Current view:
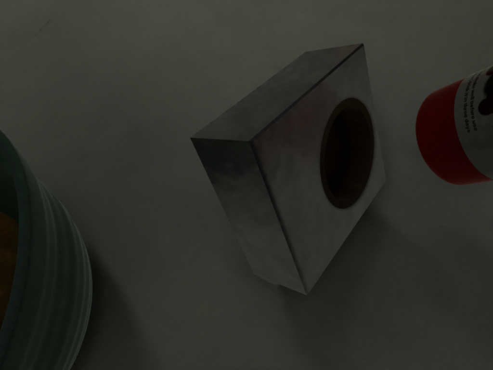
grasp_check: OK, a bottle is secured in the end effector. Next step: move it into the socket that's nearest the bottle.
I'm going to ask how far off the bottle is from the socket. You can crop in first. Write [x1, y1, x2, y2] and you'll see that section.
[203, 0, 493, 290]
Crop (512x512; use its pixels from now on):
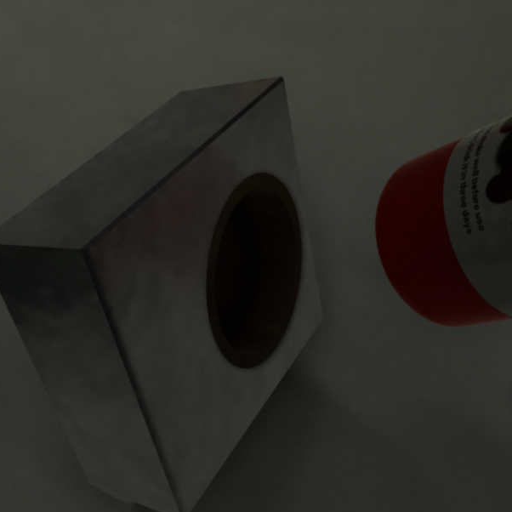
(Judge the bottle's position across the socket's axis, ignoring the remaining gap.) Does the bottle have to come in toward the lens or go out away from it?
in
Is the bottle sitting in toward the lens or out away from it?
out
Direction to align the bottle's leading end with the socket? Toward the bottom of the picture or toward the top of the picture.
down
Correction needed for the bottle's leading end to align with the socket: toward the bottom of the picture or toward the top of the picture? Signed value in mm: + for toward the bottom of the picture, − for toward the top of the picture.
+6.8
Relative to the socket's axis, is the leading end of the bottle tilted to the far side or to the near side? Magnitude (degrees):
far side, 22°
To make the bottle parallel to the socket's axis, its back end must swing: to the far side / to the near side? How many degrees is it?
far side, 22°
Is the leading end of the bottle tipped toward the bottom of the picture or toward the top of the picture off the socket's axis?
down
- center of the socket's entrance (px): (258, 272)
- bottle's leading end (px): (427, 246)
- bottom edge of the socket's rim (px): (251, 354)
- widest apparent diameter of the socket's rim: 168 px
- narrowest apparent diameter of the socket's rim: 79 px
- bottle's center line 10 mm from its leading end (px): (480, 230)
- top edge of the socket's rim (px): (266, 187)
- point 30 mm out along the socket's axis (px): (422, 284)
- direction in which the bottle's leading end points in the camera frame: [-0.41, 0.15, 0.90]
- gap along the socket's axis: 26.7 mm
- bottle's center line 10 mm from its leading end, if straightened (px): (489, 248)
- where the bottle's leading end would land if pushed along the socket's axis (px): (290, 241)
